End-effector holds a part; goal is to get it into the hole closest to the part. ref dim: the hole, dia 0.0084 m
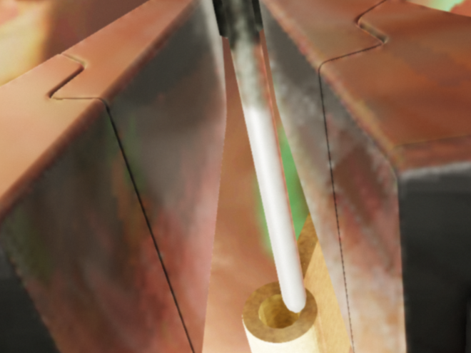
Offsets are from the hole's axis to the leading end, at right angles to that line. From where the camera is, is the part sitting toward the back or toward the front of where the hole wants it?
front

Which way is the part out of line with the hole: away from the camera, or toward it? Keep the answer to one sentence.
It is out of line toward the camera.

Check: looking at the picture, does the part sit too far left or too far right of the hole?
Too far right

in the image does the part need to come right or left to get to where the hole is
left

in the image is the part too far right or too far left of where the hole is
too far right
